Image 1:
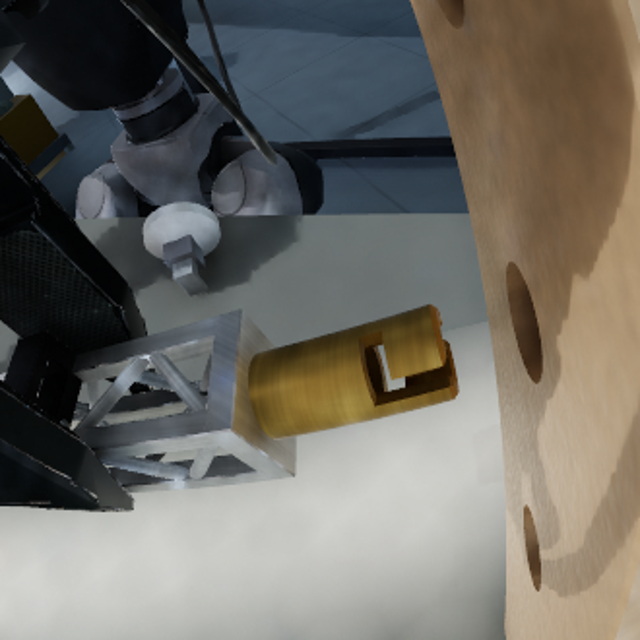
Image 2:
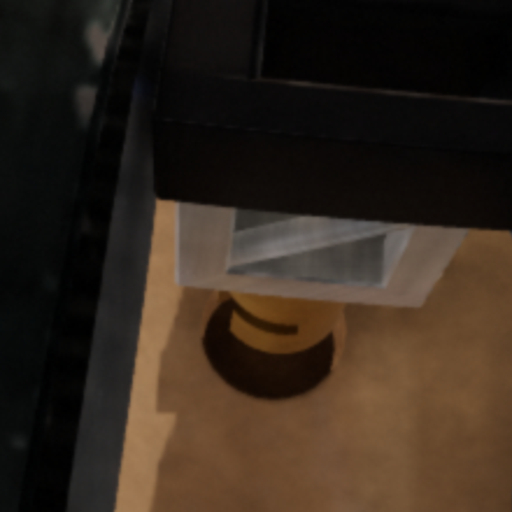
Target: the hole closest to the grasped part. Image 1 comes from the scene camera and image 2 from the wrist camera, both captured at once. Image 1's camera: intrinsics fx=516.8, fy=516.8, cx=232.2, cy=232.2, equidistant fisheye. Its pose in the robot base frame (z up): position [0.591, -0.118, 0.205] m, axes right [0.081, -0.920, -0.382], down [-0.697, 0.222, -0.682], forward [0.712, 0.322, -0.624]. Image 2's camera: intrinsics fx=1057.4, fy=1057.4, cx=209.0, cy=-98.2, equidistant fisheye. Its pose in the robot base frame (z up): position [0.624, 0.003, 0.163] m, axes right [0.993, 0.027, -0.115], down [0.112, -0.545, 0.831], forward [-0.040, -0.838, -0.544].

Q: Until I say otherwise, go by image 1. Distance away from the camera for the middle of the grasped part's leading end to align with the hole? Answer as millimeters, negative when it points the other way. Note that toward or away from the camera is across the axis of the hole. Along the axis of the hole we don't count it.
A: -2

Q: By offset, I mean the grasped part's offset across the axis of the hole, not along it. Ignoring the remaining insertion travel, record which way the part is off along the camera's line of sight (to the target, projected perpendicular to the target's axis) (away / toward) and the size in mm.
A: Away, 2 mm

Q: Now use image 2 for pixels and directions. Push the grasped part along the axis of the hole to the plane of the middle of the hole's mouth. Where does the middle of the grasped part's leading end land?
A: (274, 314)

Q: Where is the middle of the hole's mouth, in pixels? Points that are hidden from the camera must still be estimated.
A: (273, 329)

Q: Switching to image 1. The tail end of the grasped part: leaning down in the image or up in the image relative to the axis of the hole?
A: Down

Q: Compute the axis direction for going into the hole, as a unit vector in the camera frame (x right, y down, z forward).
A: [0.92, -0.25, -0.30]

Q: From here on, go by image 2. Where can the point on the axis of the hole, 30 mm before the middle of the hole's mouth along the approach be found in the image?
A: (288, 278)

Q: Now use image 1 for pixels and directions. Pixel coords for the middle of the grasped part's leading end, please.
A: (448, 350)

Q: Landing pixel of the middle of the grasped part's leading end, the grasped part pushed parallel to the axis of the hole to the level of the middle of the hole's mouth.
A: (523, 330)

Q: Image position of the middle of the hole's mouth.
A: (523, 322)

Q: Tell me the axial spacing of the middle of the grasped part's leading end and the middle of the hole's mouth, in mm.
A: 12

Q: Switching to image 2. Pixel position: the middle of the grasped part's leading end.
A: (279, 295)

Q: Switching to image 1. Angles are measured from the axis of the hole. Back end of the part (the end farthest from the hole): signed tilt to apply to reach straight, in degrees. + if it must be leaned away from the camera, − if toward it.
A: -7°

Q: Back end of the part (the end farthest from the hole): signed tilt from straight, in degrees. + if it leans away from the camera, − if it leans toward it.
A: 7°

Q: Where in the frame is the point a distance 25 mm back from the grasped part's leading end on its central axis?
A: (297, 389)

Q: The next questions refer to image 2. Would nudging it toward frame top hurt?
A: Yes

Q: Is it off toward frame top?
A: Yes
